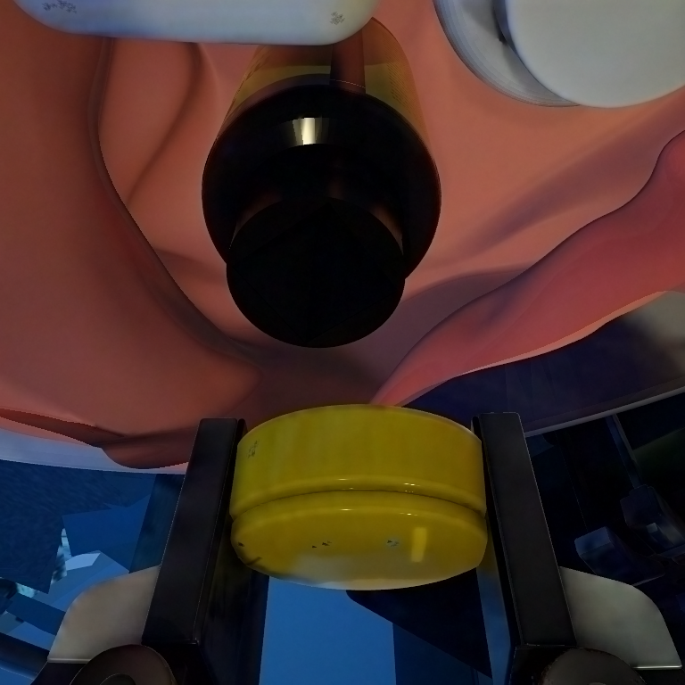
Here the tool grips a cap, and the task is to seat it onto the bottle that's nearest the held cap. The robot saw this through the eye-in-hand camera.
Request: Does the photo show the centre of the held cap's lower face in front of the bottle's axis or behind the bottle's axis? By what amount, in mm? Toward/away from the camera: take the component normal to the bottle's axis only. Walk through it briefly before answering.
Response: Leading end at [360, 463], bottle at [316, 278]
Gap along the axis ≈ 26.7 mm
Pushed straight on, it lands at [358, 357]
Its miss has a component of 77.6 px away from the viewer
Scale that way ≈ 4.34 px/mm
Offset = 77.6 / 4.34 = 17.9 mm
So: 17.9 mm behind
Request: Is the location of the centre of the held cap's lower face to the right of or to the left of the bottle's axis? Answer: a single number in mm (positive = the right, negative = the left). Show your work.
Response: Leading end at [360, 463], bottle at [316, 278]
Gap along the axis ≈ 26.7 mm
Pushed straight on, it lands at [358, 357]
Its miss has a component of 44.4 px to the right
Scale that way ≈ 5.4 px/mm
Offset = 44.4 / 5.4 = 8.2 mm
So: 8.2
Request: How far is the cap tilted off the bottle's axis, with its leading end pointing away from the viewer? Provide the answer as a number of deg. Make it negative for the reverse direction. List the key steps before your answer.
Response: If it were straight, the cap would be seen about 49° from end-on
It's seen about 67° from end-on
Its tail end leans 67 - 49 = 18° away from the viewer, so its leading end points toward the viewer
So: -18
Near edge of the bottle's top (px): [315, 194]
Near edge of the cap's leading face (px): [366, 404]
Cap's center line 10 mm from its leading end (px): [360, 524]
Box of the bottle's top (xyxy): [225, 195, 405, 348]
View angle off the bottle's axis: 33°
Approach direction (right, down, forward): [0.01, -0.62, 0.78]
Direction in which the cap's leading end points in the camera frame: [0.01, -0.83, 0.56]
